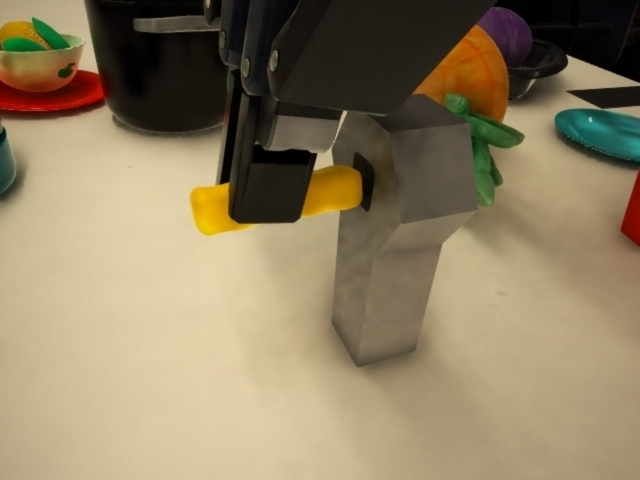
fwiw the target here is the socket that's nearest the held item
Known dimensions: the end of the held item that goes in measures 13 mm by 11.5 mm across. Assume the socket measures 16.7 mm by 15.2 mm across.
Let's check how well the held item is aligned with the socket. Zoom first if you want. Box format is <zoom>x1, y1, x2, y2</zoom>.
<zoom>300, 120, 430, 250</zoom>
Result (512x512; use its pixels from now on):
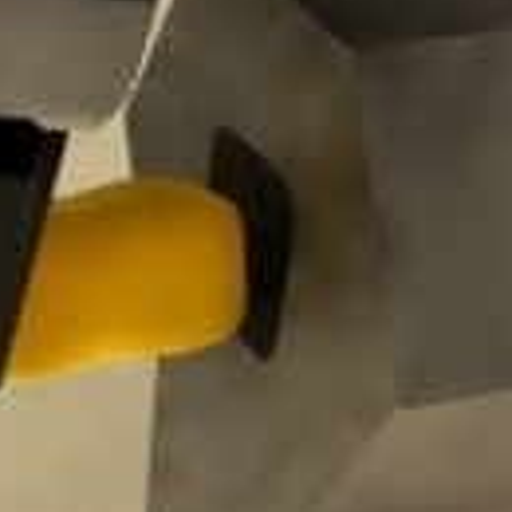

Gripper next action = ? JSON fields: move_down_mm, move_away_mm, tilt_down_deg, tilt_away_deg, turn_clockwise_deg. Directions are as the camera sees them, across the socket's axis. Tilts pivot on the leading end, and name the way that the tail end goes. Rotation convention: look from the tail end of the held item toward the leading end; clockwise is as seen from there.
{"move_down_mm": -0.6, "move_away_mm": 0.0, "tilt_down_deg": -1, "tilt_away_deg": -1, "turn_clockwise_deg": 17}
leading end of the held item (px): (227, 253)
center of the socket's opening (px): (244, 243)
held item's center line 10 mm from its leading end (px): (114, 273)
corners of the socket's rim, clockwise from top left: (214, 110), (299, 193), (274, 377), (196, 287)
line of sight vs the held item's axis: 66°
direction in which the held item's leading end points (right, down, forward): [0.93, -0.20, 0.32]
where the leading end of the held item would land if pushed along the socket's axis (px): (245, 250)
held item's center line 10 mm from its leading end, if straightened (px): (114, 270)
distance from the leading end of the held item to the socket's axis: 0.6 mm
